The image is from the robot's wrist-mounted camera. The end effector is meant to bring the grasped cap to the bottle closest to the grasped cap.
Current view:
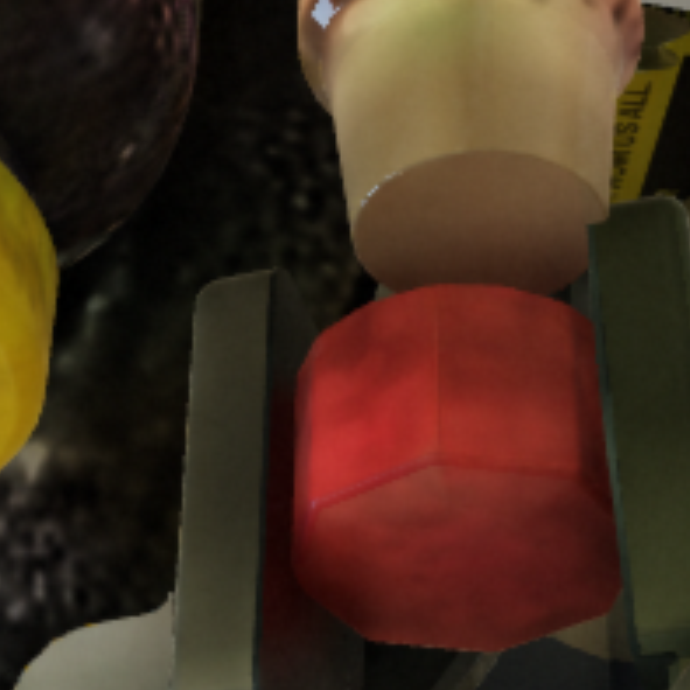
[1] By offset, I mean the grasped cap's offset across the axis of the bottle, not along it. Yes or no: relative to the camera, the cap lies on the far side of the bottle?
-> Yes

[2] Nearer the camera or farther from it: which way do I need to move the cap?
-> Nearer the camera.

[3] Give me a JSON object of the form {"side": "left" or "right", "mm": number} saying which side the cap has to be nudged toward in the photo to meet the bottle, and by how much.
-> {"side": "right", "mm": 2}

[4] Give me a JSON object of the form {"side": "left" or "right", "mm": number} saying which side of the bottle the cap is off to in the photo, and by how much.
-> {"side": "left", "mm": 2}

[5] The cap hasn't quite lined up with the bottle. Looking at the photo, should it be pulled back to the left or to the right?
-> It should be pulled back to the right.

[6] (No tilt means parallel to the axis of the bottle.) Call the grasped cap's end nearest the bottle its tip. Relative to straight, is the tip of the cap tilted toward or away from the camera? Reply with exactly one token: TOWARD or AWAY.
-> AWAY

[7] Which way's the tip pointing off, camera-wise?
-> Away from the camera.
